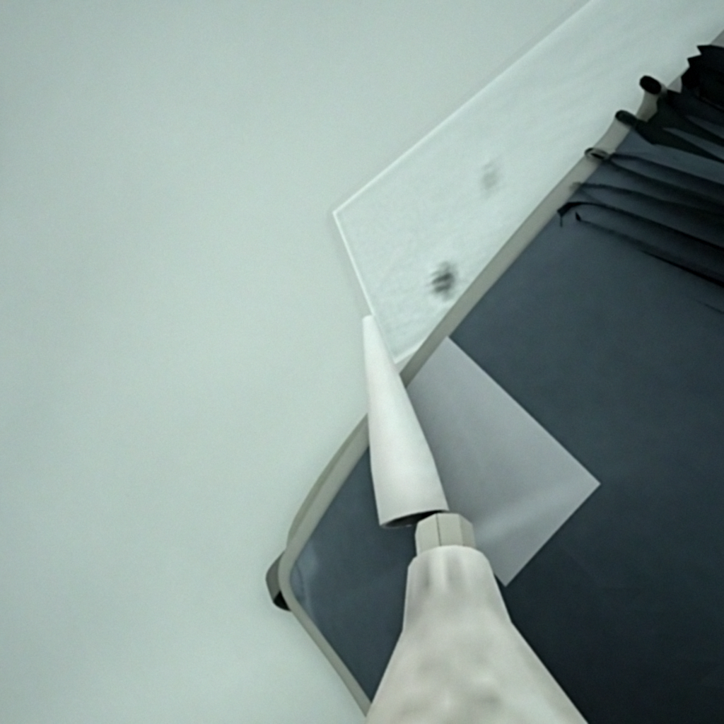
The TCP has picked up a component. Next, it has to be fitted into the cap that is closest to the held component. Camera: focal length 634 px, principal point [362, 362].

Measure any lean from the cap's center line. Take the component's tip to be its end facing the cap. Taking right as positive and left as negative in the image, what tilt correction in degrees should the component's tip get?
-6°
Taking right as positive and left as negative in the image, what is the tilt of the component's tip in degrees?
6°
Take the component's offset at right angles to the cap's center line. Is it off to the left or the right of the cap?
right
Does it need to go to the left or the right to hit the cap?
left
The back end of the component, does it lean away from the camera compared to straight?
No
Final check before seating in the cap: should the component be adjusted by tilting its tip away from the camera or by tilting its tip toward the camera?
It should be adjusted by tilting its tip 26° toward the camera.
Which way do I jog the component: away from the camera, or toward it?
away
